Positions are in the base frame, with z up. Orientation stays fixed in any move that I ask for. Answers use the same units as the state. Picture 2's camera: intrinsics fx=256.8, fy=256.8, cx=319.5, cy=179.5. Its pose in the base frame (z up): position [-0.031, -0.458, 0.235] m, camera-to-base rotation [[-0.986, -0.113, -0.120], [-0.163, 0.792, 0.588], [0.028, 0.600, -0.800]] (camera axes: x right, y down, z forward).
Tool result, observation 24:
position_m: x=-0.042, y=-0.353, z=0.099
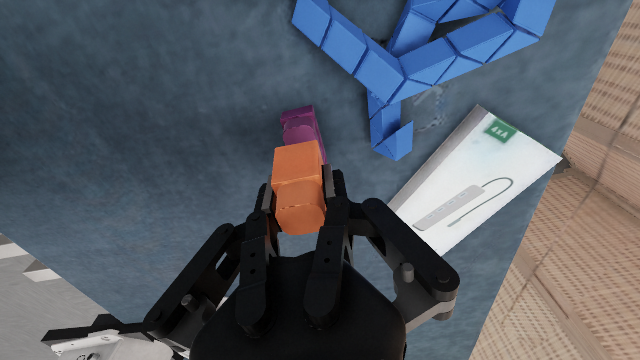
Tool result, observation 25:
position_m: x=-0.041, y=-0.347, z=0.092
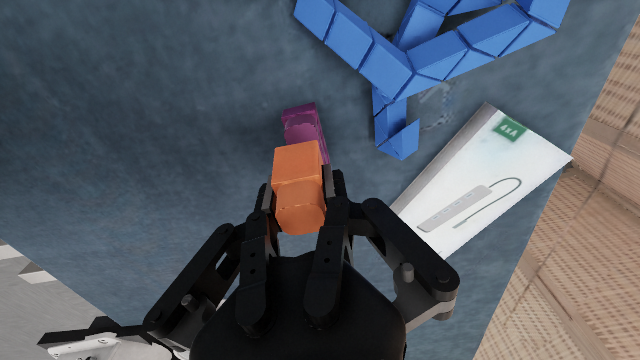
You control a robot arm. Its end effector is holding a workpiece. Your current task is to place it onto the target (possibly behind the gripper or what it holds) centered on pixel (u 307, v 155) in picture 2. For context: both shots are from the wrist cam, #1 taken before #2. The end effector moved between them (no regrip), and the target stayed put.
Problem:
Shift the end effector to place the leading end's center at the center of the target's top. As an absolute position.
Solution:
x=-0.041, y=-0.347, z=0.061
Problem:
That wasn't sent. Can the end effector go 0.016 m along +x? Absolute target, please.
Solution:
x=-0.025, y=-0.347, z=0.092
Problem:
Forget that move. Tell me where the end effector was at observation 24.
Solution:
x=-0.042, y=-0.353, z=0.099
